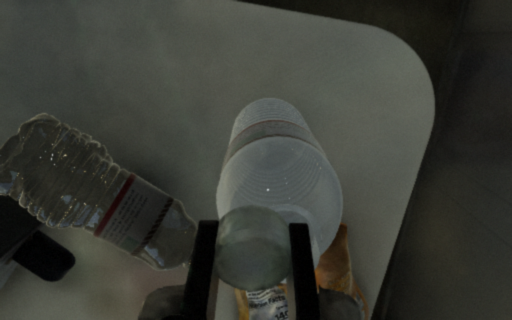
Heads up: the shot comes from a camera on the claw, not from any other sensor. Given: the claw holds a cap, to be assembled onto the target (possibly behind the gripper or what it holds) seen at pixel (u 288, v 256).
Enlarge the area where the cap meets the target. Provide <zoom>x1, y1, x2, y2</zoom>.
<zoom>160, 90, 390, 320</zoom>
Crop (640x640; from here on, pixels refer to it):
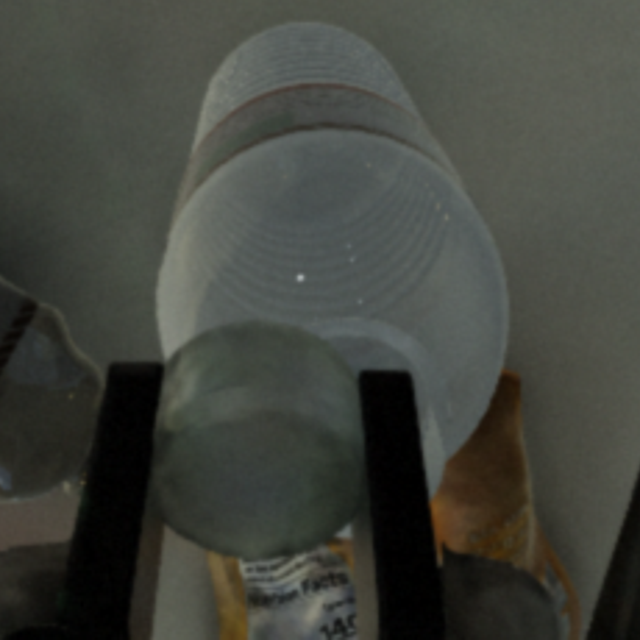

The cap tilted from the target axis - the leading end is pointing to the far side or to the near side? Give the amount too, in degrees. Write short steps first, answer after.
Leading end at (257, 407)
10 mm back along its center line: (257, 460)
If it were straight, that would be at (256, 449)
The difference has a component of 11.8 px to the far side
At about 7.24 px/mm, that's 11.8 / 7.24 = 1.6 mm
Its back end leans asin(1.6 / 10) = 9° that way, so its leading end points to the near side
=> near side, 9°

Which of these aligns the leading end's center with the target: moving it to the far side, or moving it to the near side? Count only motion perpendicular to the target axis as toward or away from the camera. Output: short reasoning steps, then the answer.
Leading end at (257, 407), target at (356, 463)
Gap along the axis ≈ 3.7 mm
Pushed straight on, it lands at (257, 393)
Its miss has a component of 76.7 px to the near side
Scale that way ≈ 6.55 px/mm
Offset = 76.7 / 6.55 = 11.7 mm
=> far side

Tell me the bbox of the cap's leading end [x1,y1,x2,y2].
[152, 320, 361, 486]
